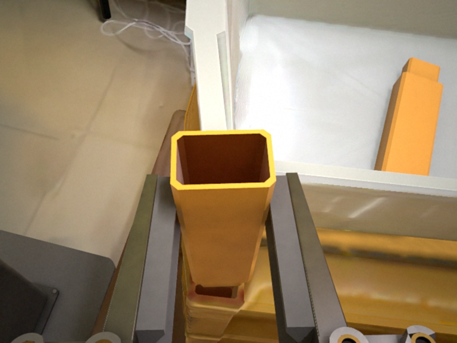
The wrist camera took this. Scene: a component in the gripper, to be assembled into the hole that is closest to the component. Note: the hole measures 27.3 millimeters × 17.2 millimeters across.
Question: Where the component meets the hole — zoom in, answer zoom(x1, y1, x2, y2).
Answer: zoom(130, 210, 250, 330)
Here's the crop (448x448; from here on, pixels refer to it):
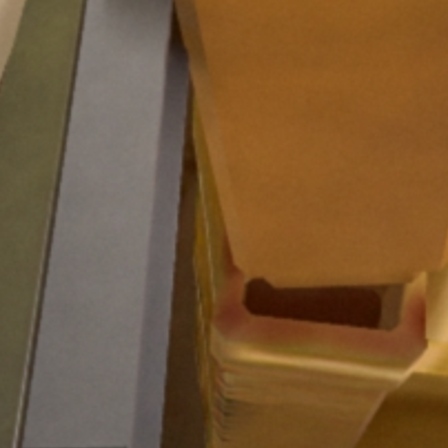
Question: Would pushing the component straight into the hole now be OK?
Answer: No. Tilt the component's upper end 5 degrees right, pivoting on its bottom. Roll it 8 degrees clockwise, as seen from its upper end. Shift the component 2.1 mm left and 4.3 mm down in the image. Then push it straight in.
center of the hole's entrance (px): [326, 272]
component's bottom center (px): [342, 236]
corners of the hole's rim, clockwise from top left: [252, 211], [410, 230], [402, 333], [239, 314]
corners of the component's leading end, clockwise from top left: [263, 192], [417, 186], [423, 282], [264, 288]
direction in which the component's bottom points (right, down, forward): [-0.02, 0.48, 0.88]
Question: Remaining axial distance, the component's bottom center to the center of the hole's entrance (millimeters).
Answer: Can't tell exactly from nearly end-on: probably 0 to 14 mm. A look from the side would settle it.
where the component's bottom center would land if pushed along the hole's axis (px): [339, 246]
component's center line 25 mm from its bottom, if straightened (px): [356, 193]
